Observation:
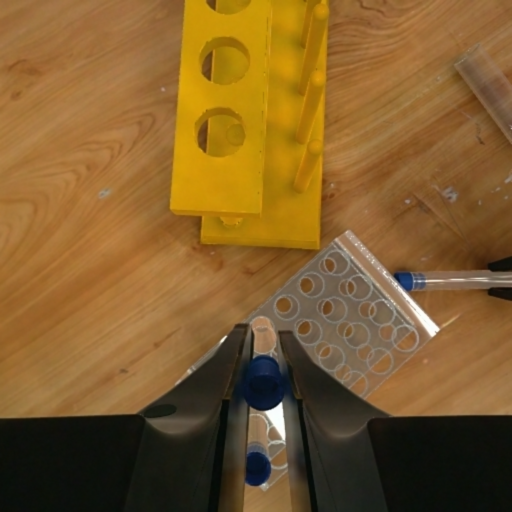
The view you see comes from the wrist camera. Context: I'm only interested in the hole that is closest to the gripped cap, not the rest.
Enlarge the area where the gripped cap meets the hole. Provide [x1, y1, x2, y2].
[210, 320, 320, 430]
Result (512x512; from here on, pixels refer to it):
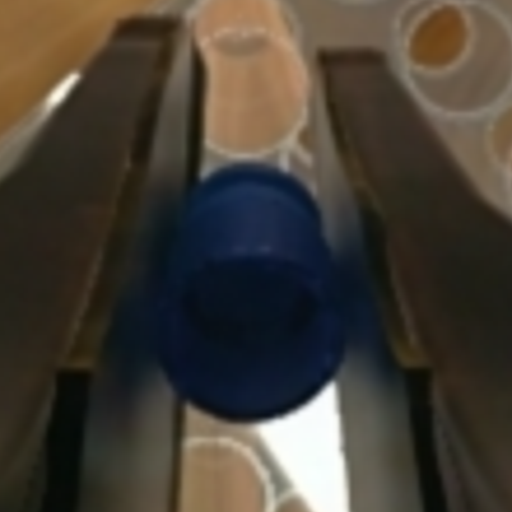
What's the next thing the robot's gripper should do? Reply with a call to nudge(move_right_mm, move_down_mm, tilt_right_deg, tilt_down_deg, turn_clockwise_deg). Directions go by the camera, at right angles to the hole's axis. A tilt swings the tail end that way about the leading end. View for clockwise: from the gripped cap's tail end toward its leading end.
nudge(-0.4, -5.9, 1, -16, 0)
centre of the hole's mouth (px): (244,91)
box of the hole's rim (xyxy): [184, 29, 305, 153]
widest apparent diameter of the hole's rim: 124 px
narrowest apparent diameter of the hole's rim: 121 px
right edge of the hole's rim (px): (306,91)
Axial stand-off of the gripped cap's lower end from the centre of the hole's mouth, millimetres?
Unclear when looking along the axis: roughly 13 to 30 mm. A side view would settle it.
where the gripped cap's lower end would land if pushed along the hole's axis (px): (249,155)
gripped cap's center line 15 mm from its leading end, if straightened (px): (252,267)
